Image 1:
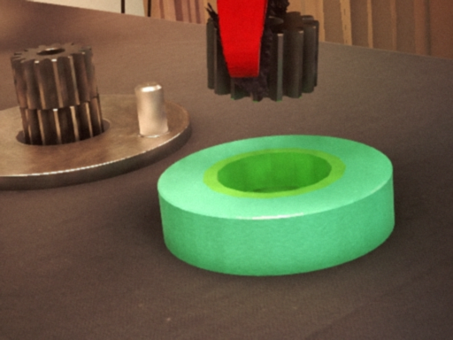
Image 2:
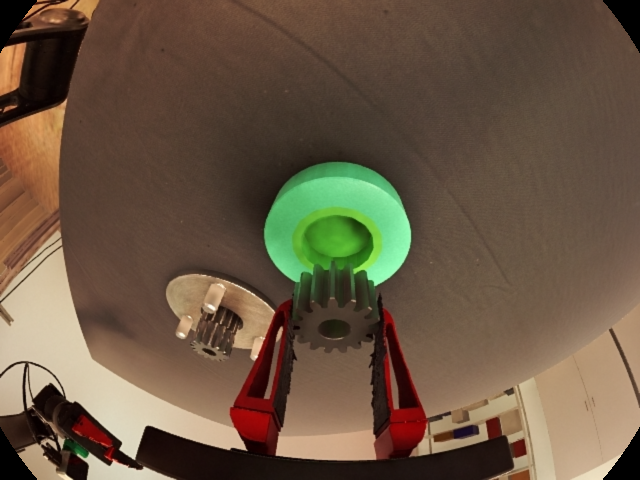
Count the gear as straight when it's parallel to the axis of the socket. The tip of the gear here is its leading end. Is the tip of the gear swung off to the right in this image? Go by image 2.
No.
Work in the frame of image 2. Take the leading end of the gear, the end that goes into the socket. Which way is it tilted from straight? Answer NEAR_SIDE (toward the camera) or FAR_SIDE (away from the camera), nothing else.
FAR_SIDE
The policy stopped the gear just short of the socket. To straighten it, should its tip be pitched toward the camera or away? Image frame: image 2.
Its tip should be pitched toward the camera.
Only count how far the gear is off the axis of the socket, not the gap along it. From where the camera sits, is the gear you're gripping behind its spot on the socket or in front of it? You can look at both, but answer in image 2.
Behind
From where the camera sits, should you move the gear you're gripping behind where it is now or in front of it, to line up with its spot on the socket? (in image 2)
In front
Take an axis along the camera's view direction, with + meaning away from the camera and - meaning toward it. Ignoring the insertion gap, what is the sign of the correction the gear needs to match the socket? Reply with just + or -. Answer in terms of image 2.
-
